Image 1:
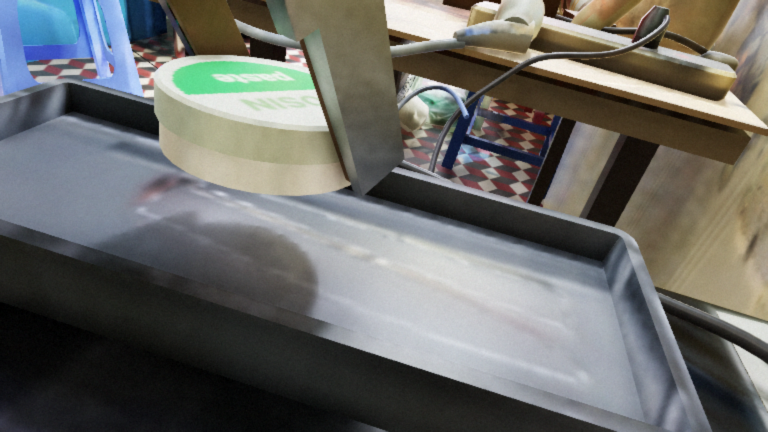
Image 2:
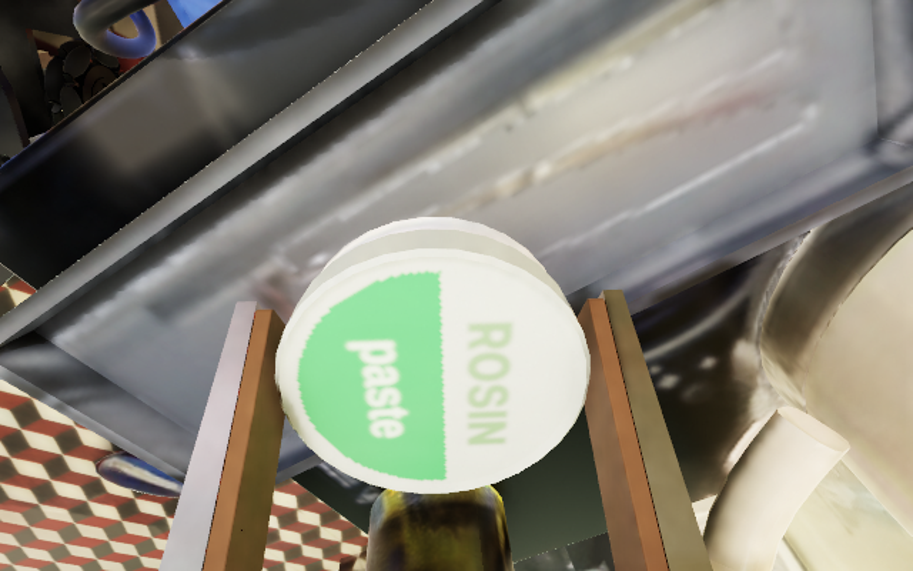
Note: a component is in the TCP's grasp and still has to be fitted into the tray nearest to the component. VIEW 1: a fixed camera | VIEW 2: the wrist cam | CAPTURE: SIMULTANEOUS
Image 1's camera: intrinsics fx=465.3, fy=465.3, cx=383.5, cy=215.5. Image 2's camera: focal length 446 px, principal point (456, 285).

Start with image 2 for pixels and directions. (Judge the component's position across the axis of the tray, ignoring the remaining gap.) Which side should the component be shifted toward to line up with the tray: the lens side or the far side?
the lens side
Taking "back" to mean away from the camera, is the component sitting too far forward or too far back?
too far back
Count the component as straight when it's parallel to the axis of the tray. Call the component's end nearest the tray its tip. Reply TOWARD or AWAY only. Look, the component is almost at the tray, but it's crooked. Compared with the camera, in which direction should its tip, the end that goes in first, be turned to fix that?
TOWARD
